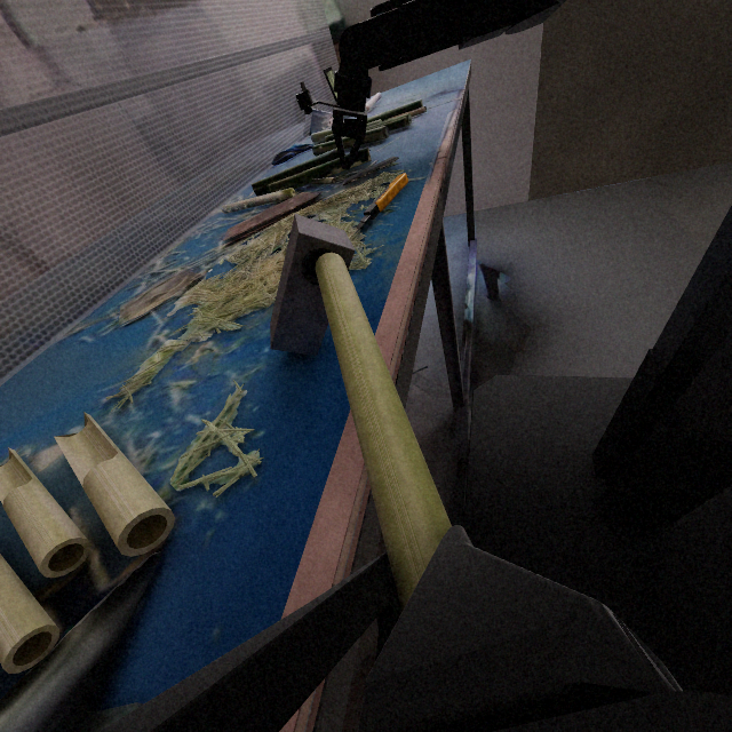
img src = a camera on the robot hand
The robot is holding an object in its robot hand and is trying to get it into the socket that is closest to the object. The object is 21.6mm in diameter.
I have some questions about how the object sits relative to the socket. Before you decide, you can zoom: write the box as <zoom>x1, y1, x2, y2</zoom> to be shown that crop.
<zoom>270, 220, 400, 350</zoom>
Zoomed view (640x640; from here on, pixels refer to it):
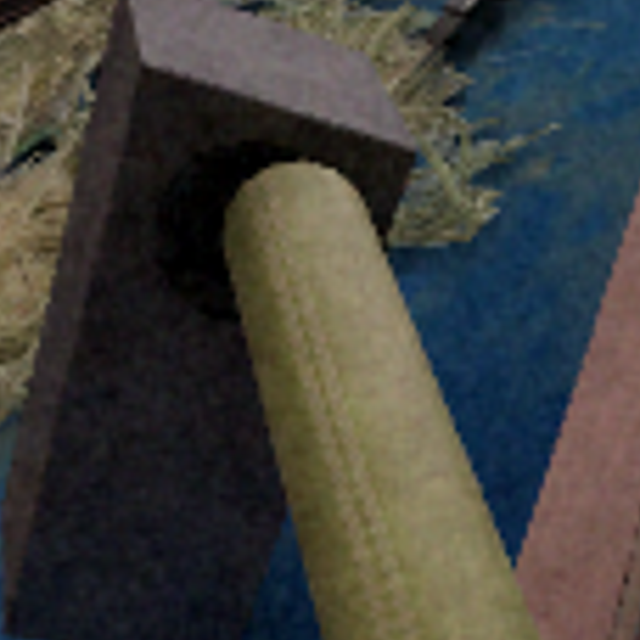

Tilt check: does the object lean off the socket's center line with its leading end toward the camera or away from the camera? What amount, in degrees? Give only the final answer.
Toward, 3.0°

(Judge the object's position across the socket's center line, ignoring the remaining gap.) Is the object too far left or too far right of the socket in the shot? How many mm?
Right, 6.4 mm

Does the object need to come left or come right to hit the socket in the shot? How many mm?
Left, 6.4 mm
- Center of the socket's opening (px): (251, 236)
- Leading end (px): (296, 233)
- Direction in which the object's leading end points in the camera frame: [-0.24, -0.70, 0.68]
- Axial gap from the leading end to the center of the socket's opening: 3.9 mm
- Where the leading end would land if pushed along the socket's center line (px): (292, 222)
